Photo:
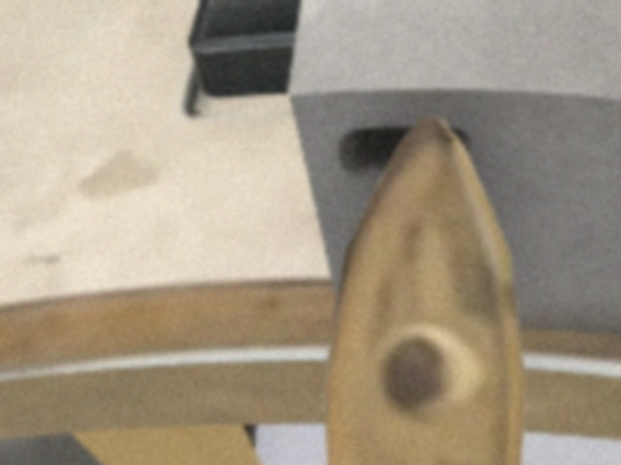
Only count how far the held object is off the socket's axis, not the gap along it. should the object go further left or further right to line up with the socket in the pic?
further left

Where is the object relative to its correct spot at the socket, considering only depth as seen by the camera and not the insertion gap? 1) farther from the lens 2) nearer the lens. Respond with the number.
2

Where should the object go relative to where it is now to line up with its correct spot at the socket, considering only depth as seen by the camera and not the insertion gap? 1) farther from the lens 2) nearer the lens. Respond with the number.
1

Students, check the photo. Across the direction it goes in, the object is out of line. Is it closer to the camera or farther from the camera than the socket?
Closer

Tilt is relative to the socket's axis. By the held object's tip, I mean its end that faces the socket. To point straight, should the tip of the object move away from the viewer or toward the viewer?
away

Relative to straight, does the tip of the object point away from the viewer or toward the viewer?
toward
